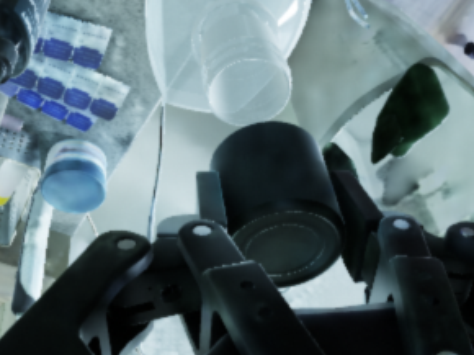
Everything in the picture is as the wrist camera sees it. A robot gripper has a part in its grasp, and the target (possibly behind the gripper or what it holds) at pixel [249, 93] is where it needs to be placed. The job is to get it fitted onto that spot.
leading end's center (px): [265, 166]
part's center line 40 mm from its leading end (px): [282, 250]
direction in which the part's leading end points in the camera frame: [-0.01, -0.61, 0.79]
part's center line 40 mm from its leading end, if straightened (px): [286, 256]
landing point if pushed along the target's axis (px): [253, 114]

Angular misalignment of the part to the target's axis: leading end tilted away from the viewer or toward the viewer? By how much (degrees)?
away, 6°

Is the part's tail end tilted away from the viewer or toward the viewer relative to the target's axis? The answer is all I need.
toward

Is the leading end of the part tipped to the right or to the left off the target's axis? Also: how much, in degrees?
right, 1°

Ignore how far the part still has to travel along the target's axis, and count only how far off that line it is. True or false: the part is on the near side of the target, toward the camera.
False
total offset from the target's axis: 11.0 mm
